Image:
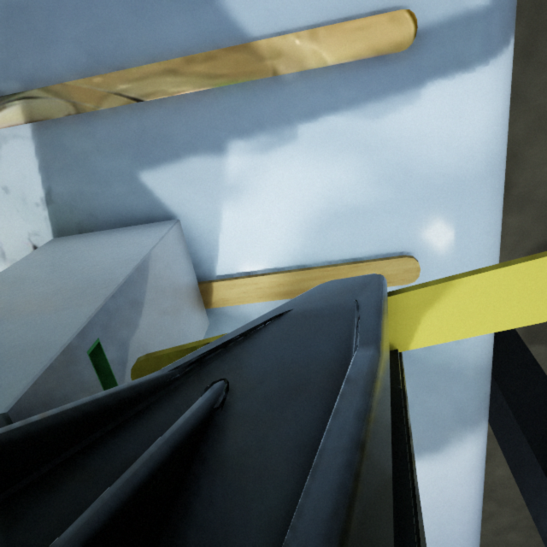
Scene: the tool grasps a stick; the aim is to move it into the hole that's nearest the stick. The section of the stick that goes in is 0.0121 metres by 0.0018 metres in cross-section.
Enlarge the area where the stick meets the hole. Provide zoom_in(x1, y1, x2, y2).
zoom_in(20, 310, 180, 470)
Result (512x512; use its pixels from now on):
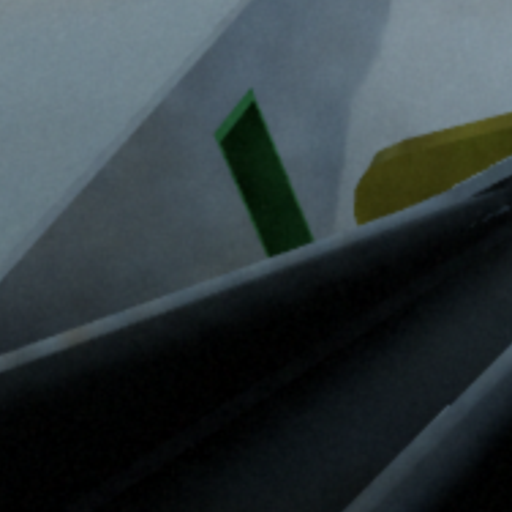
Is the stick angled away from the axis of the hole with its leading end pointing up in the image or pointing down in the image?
down
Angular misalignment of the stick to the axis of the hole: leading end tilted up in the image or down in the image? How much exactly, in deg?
down, 7°
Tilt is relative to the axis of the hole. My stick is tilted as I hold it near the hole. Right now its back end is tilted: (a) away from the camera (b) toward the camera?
b
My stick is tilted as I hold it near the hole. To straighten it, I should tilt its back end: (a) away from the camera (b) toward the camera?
a
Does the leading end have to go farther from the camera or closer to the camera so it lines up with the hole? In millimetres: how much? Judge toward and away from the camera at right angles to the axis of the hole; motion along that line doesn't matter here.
closer, 5.1 mm
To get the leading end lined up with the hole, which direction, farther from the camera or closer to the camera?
closer
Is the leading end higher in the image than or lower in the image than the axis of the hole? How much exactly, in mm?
lower, 1.8 mm
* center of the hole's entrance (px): (277, 214)
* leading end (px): (369, 233)
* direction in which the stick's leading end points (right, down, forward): [-0.95, 0.26, 0.20]
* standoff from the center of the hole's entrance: 3.7 mm
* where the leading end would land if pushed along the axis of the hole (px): (318, 238)
